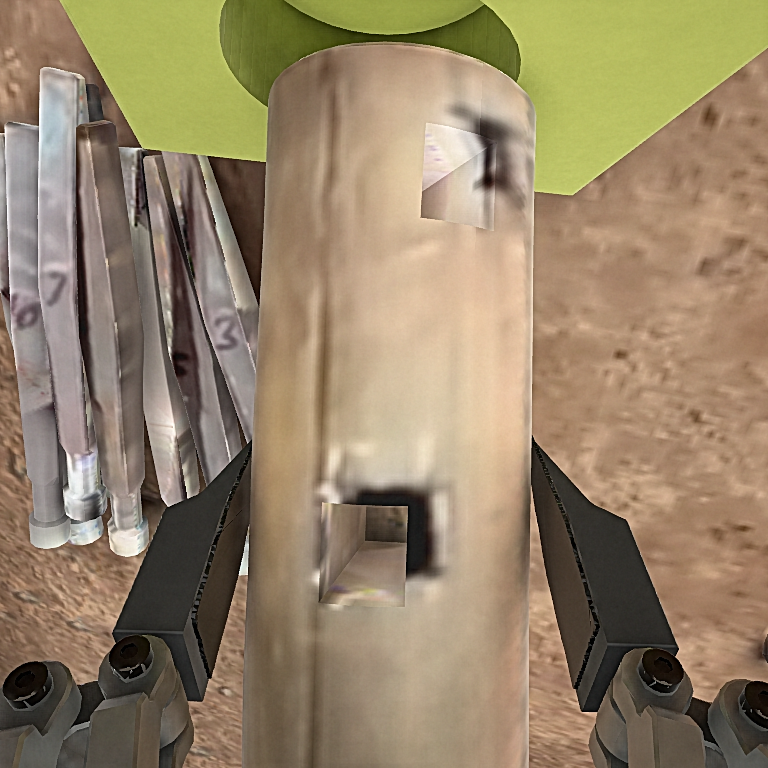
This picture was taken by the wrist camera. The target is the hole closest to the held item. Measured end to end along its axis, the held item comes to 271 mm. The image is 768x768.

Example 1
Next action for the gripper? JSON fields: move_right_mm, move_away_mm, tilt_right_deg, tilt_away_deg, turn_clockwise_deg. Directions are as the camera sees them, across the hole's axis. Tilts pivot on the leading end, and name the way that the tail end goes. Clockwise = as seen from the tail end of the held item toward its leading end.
{"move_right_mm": -7.8, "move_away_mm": -14.1, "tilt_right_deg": -1, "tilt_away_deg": 0, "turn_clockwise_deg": 0}
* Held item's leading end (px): x=397, y=116
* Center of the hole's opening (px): x=365, y=70
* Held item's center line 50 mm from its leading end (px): x=390, y=322
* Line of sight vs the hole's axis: 60 degrees
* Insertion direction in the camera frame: [0.05, -1.00, 0.05]
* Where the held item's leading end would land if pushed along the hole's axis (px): x=397, y=105
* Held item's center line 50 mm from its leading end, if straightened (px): x=386, y=321
